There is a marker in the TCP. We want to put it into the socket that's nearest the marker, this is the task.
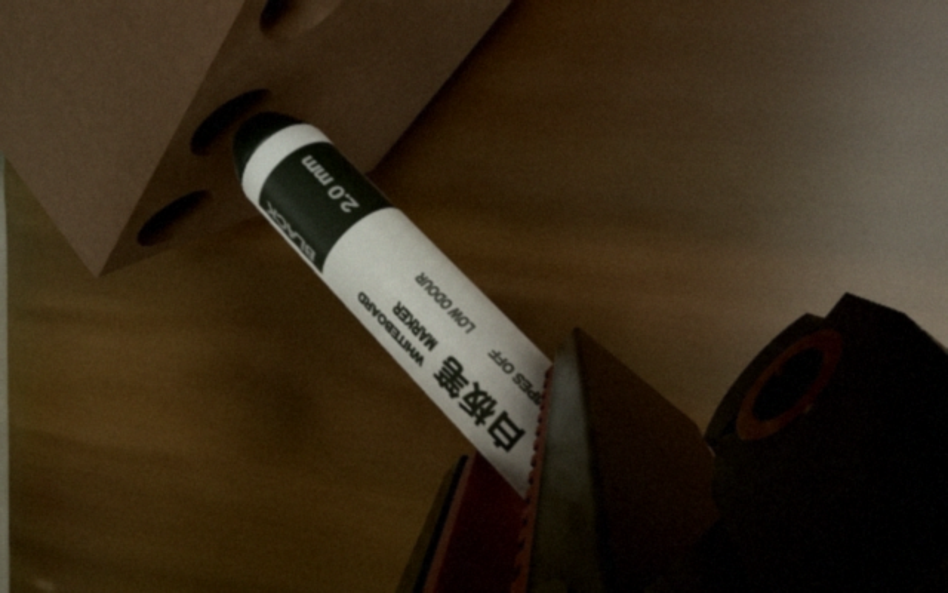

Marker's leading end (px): (256, 135)
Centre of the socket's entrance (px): (234, 123)
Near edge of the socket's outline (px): (220, 106)
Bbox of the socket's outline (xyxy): [190, 88, 276, 155]
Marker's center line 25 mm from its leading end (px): (346, 229)
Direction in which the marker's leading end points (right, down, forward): [-0.67, -0.67, 0.32]
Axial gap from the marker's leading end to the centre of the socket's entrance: 3.9 mm
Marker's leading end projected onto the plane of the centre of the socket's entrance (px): (242, 117)
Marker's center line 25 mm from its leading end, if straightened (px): (343, 249)
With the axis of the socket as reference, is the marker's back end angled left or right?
Right
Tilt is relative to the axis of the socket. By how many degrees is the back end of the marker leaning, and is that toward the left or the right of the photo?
5°, toward the right.
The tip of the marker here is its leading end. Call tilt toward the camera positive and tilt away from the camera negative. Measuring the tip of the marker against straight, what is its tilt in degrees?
-16°
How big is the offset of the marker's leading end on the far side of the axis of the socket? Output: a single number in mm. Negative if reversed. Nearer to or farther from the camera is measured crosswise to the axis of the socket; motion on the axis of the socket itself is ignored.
0.2
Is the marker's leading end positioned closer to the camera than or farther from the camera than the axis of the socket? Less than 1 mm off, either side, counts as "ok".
ok
